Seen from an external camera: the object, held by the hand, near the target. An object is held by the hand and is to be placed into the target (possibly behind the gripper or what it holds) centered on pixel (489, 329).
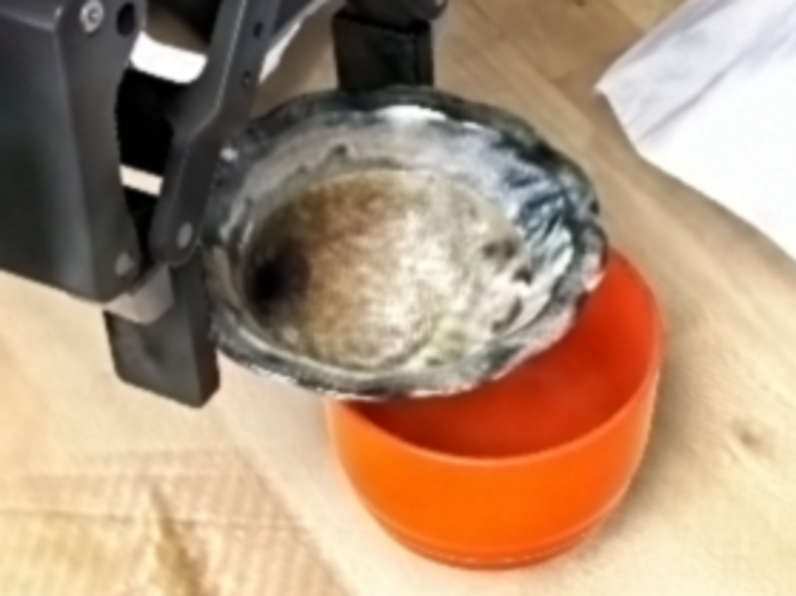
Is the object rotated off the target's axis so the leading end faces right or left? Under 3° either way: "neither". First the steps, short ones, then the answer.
Leading end at (390, 326)
20 mm back along its center line: (389, 259)
If it were straight, that would be at (386, 259)
The difference has a component of 2.3 px right
At about 4.85 px/mm, that's 2.3 / 4.85 = 0.5 mm
Its top leans asin(0.5 / 20) = 1° that way, so its leading end points left
Answer: neither

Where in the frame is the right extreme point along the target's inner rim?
(655, 325)

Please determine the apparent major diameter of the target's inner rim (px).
328 px

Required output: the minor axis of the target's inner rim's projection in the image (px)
242 px

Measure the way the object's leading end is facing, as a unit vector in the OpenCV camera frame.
[-0.03, 0.63, 0.78]

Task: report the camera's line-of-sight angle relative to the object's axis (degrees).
44°

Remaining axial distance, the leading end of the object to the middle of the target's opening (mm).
0.7 mm

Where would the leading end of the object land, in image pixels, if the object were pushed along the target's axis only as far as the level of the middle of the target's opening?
(390, 328)
